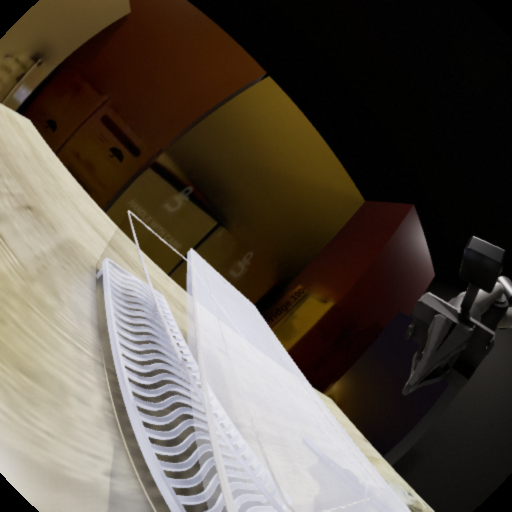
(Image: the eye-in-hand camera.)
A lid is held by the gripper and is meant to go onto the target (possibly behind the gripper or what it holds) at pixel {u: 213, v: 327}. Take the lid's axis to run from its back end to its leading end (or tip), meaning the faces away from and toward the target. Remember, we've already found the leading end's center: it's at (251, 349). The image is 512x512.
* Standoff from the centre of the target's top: 7 mm
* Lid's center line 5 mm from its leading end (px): (257, 344)
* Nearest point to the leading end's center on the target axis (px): (220, 320)
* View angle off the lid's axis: 75.6°
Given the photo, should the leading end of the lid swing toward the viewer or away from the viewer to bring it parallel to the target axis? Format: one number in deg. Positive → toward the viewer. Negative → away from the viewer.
1.6
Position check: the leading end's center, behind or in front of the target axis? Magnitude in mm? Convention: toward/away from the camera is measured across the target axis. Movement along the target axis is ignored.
Hard to tell from this view: probably between 4 mm in front and 7 mm behind. I'd look again from closer, or from another side.
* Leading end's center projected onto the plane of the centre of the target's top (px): (244, 356)
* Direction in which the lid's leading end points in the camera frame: [-0.70, 0.71, -0.05]
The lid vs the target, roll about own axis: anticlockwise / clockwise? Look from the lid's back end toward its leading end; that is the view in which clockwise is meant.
Clockwise
